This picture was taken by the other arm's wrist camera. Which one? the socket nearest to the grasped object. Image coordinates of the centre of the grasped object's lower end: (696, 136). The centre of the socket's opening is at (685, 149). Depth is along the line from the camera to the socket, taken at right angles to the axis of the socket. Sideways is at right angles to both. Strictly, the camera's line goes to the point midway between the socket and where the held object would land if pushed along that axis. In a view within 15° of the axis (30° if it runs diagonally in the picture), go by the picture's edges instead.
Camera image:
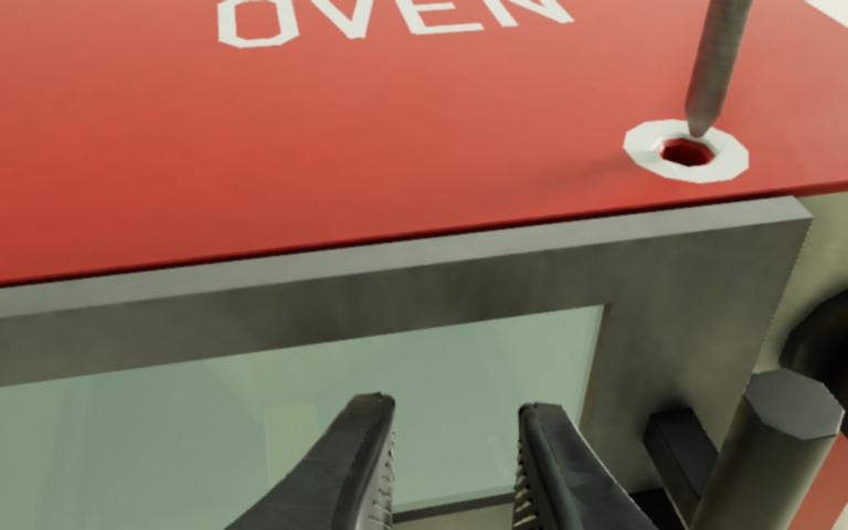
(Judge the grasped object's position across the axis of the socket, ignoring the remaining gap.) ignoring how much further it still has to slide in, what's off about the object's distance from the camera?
it's too far
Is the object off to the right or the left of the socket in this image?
The right
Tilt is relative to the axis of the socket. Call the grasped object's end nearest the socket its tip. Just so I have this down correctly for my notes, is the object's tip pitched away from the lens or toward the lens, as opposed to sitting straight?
Toward
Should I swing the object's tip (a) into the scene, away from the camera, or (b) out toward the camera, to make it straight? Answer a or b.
a
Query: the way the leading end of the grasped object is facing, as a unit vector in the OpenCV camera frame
[-0.02, 0.79, 0.61]
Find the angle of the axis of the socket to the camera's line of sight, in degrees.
61.4 degrees
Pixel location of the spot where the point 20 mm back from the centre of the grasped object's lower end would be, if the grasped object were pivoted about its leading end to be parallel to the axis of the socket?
(726, 18)
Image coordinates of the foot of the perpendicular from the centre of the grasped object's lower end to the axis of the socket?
(688, 138)
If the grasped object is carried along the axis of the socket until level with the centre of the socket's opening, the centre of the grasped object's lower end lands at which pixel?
(693, 147)
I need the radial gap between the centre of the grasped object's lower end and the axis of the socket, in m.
0.0017 m
